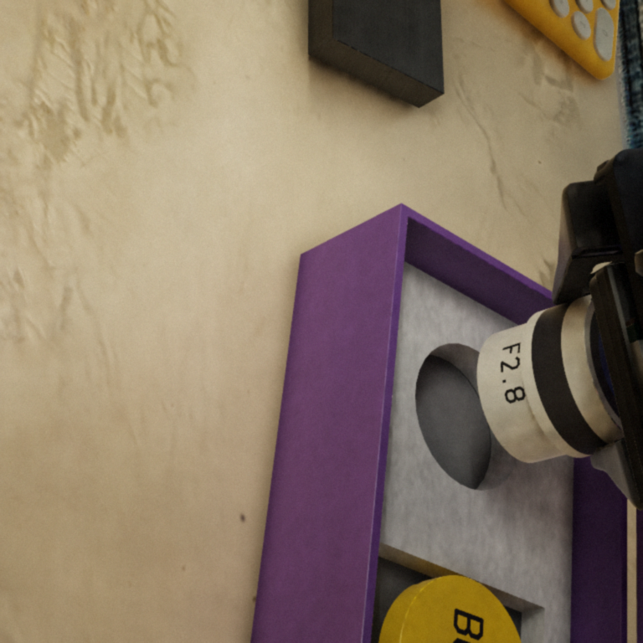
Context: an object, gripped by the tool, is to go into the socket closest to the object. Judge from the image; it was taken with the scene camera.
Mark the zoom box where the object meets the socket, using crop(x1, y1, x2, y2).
crop(303, 280, 643, 620)
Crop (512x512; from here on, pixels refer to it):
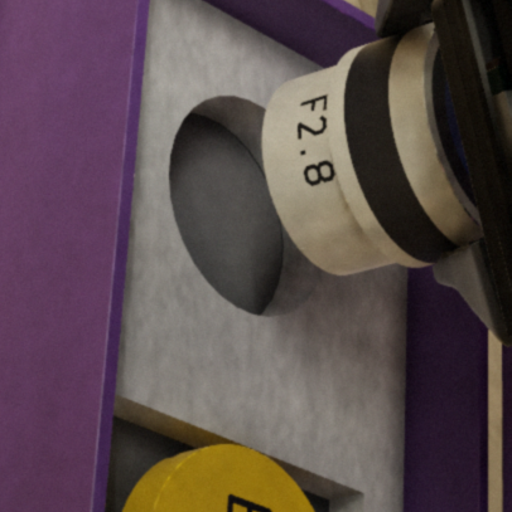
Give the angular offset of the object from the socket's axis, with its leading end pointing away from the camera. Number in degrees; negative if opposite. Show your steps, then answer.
Leading end at (320, 176)
30 mm back along its center line: (427, 145)
If it were straight, that would be at (417, 143)
The difference has a component of 8.7 px away from the camera
At about 2.5 px/mm, that's 8.7 / 2.5 = 3.5 mm
Its back end leans asin(3.5 / 30) = 7° that way, so its leading end points towards the camera
Final answer: -7
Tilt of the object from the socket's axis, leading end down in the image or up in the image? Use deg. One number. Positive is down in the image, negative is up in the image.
-2
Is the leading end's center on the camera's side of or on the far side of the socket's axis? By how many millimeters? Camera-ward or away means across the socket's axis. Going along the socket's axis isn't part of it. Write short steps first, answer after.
Leading end at (320, 176), socket at (250, 204)
Gap along the axis ≈ 27.4 mm
Pushed straight in, it lands at (238, 204)
Its miss has a component of 11.2 px towards the camera
Scale that way ≈ 2.56 px/mm
Offset = 11.2 / 2.56 = 4.4 mm
Final answer: 4.4 mm to the camera's side
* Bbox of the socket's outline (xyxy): [169, 96, 326, 316]
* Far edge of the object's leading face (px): (368, 160)
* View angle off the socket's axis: 50°
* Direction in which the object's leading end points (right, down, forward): [-0.74, 0.27, 0.61]
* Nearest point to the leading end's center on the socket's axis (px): (332, 176)
